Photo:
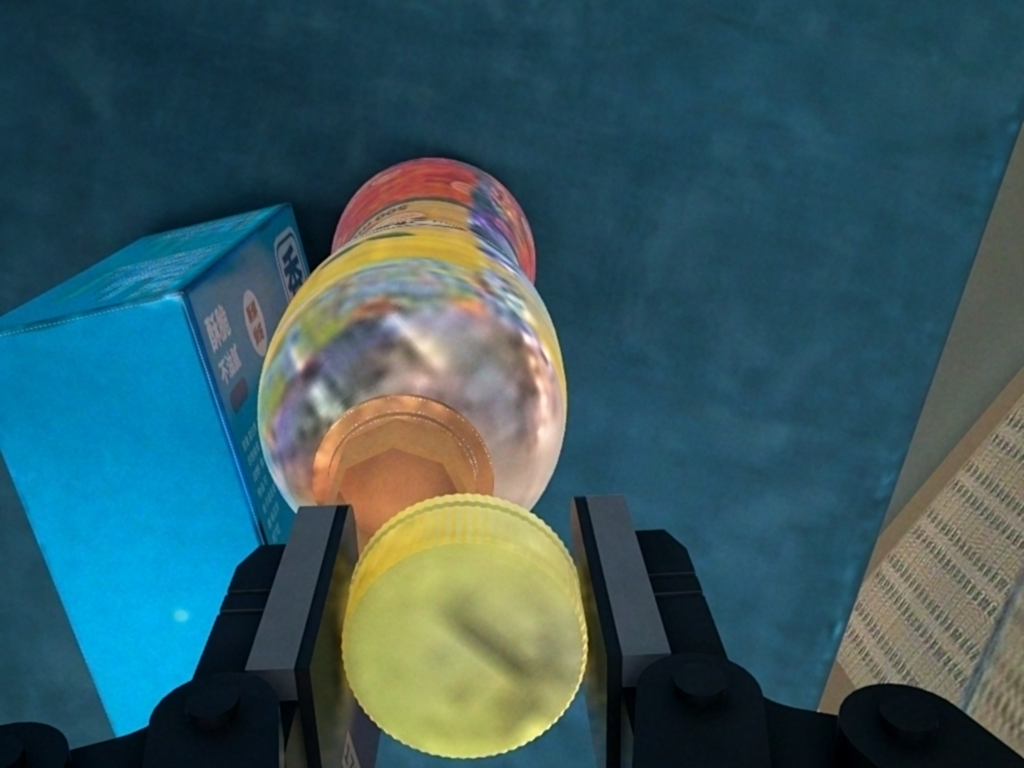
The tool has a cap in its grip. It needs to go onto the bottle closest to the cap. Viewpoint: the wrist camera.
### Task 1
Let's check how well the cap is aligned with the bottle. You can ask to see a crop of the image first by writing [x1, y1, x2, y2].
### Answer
[210, 288, 690, 768]
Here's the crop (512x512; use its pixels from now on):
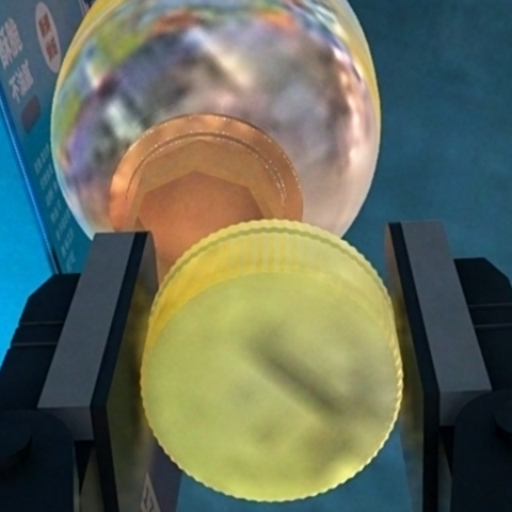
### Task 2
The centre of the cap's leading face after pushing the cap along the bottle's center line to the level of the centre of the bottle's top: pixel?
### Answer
[277, 219]
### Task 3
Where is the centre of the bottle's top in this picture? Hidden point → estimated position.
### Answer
[200, 237]
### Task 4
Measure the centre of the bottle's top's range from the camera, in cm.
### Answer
17.6 cm
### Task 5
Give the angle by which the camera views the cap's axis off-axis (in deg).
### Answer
26 degrees
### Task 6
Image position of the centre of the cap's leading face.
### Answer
[272, 334]
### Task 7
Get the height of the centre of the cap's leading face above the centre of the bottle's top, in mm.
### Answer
35.4 mm
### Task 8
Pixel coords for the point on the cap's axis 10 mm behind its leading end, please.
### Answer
[270, 373]
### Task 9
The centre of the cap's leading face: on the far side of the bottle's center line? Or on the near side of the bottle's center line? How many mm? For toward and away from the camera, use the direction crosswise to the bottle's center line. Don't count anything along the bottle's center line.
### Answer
Near side, 4.5 mm
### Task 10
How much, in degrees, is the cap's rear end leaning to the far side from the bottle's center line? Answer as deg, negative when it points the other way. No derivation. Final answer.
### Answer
-3
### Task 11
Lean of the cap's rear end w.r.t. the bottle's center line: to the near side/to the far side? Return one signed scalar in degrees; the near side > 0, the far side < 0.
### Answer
3
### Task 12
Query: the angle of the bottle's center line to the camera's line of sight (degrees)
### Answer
25 degrees
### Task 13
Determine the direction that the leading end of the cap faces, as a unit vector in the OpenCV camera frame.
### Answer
[-0.02, -0.25, 0.97]
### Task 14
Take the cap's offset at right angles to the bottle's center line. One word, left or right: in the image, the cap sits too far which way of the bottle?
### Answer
right
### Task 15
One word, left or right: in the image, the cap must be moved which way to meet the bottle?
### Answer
left
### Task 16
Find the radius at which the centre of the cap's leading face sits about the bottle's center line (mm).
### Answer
12.2 mm
